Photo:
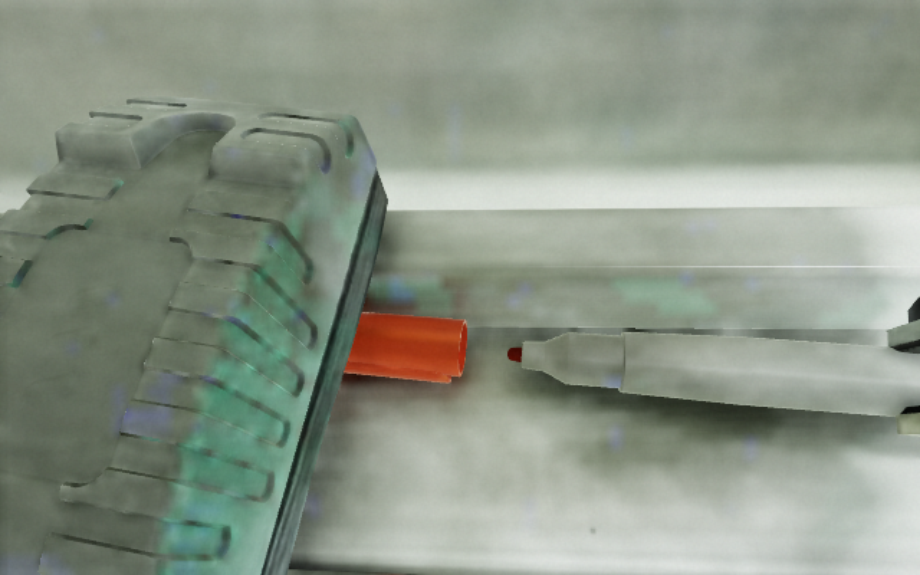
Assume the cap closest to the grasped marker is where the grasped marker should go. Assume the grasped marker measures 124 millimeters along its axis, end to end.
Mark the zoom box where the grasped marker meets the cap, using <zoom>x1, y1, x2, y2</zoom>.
<zoom>420, 260, 620, 460</zoom>
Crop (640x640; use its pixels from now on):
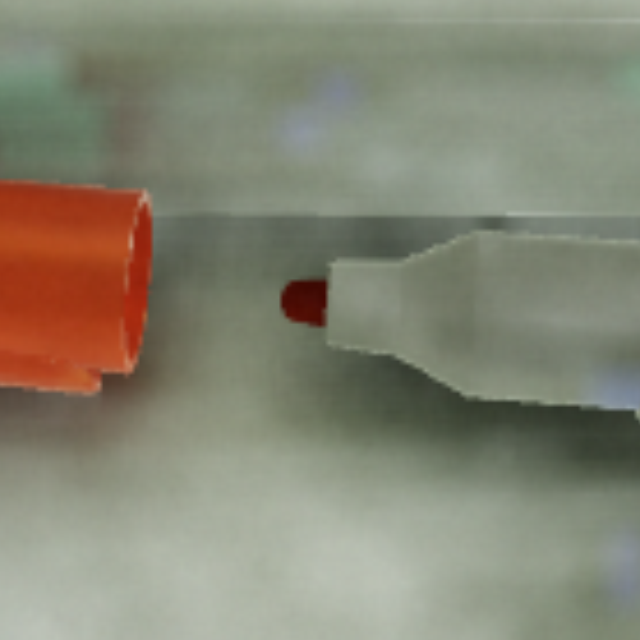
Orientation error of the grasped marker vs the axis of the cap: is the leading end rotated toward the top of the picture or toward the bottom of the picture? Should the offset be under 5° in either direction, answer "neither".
neither
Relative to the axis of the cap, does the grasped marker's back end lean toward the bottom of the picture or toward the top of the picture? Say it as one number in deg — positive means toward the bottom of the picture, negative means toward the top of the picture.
-1
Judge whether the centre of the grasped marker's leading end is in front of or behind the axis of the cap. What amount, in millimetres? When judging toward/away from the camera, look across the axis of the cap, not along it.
Unclear from this view: probably between 5.0 mm in front and 8.0 mm behind. A closer look or another angle would help.
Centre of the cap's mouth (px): (138, 281)
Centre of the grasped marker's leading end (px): (280, 299)
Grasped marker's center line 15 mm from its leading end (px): (459, 312)
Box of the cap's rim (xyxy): [124, 202, 150, 362]
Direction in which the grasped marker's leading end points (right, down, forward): [-0.99, -0.06, 0.15]
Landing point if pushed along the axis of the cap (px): (134, 285)
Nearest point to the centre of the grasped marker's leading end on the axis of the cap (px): (282, 295)
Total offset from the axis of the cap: 2.0 mm
